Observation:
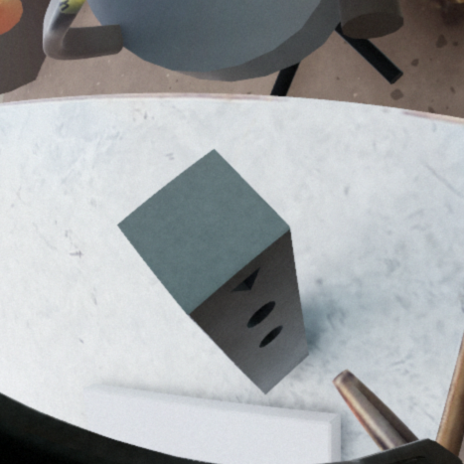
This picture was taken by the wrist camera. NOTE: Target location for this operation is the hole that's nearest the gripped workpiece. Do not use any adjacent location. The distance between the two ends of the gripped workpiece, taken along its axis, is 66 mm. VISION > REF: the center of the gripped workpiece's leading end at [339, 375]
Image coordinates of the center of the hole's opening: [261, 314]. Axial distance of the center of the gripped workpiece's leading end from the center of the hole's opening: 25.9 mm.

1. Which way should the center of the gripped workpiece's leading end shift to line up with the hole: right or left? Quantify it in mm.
4.0 mm left

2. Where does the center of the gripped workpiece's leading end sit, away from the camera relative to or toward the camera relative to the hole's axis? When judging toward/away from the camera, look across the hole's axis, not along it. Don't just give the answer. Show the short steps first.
Leading end at [339, 375], hole at [261, 314]
Gap along the axis ≈ 25.9 mm
Pushed straight in, it lands at [271, 302]
Its miss has a component of 2.0 px toward the camera
Scale that way ≈ 1.12 px/mm
Offset = 2.0 / 1.12 = 1.8 mm
Final answer: toward

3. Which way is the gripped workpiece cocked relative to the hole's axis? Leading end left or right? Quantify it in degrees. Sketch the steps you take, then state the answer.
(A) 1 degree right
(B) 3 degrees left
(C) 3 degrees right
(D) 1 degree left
Leading end at [339, 375]
20 mm back along its center line: [392, 436]
If it were straight, that would be at [395, 433]
The difference has a component of 4.9 px left
At about 4.06 px/mm, that's 4.9 / 4.06 = 1.2 mm
Its back end leans asin(1.2 / 20) = 3° that way, so its leading end points right
Final answer: C
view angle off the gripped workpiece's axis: 80 degrees
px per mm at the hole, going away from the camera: 1.1
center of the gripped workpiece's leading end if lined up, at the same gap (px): [328, 387]
